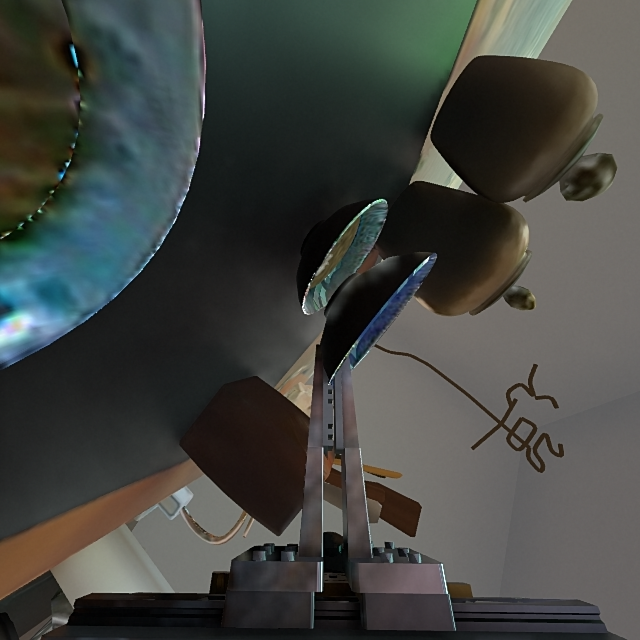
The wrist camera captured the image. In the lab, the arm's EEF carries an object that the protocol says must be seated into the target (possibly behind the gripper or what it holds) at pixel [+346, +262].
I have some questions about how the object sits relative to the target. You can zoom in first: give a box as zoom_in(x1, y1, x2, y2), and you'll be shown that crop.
zoom_in(110, 120, 420, 430)
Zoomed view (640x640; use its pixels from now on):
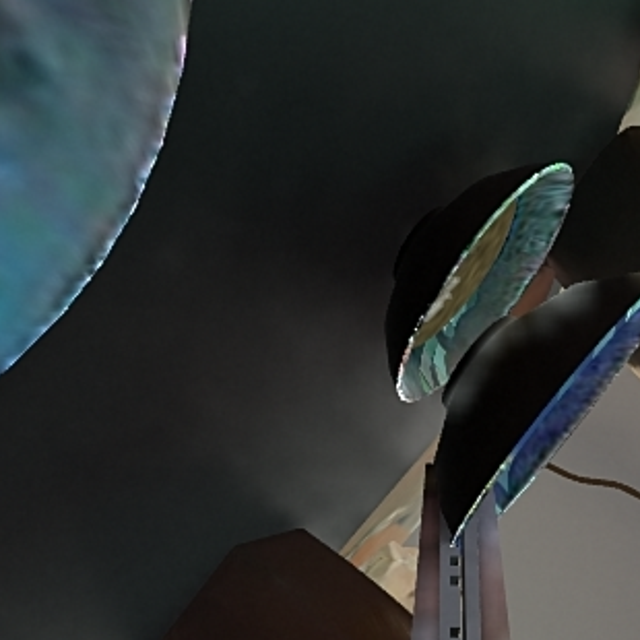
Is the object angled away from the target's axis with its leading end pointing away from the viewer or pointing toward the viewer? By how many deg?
4° away
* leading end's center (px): [478, 361]
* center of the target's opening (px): [488, 294]
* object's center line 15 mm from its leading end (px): [523, 396]
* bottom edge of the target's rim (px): [413, 398]
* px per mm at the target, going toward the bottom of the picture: 3.3
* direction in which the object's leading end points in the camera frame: [-0.75, -0.61, 0.27]
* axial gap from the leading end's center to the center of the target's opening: 16.3 mm
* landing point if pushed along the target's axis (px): [430, 325]
